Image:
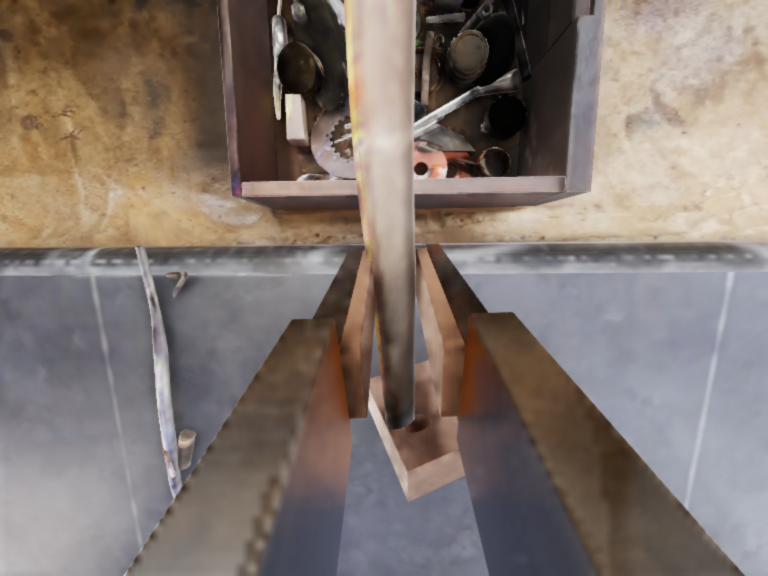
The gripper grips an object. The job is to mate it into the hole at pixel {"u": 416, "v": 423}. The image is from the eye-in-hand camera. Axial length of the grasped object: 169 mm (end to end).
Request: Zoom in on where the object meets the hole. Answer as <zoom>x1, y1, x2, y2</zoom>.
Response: <zoom>240, 296, 520, 576</zoom>
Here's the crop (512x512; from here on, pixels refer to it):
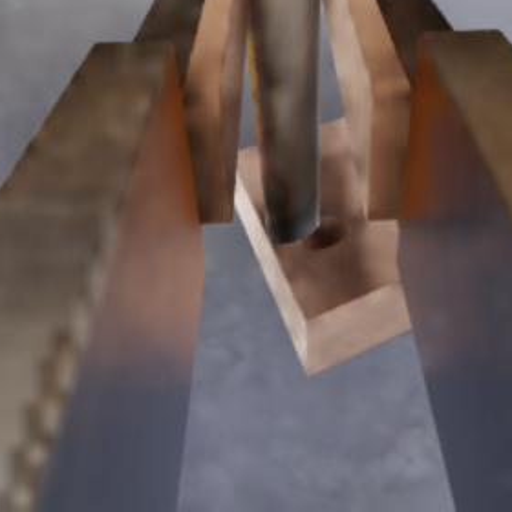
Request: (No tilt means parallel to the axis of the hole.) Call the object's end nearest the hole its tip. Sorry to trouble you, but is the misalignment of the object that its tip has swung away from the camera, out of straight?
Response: No
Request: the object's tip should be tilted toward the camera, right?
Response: no
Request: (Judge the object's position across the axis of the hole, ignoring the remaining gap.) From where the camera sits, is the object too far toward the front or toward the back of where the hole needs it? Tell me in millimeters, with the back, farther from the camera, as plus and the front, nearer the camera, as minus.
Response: -15.7 mm
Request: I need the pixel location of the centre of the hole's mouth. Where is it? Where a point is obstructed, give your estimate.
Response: [323, 232]
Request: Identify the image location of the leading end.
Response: [293, 234]
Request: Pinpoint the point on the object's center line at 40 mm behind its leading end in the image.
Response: [287, 60]
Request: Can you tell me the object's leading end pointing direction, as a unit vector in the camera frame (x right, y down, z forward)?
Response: [0.05, 0.92, 0.39]
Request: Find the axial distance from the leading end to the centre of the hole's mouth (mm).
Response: 18.8 mm
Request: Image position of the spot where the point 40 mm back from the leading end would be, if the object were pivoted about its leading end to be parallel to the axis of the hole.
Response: [286, 67]
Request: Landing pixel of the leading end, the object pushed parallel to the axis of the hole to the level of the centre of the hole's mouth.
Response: [296, 295]
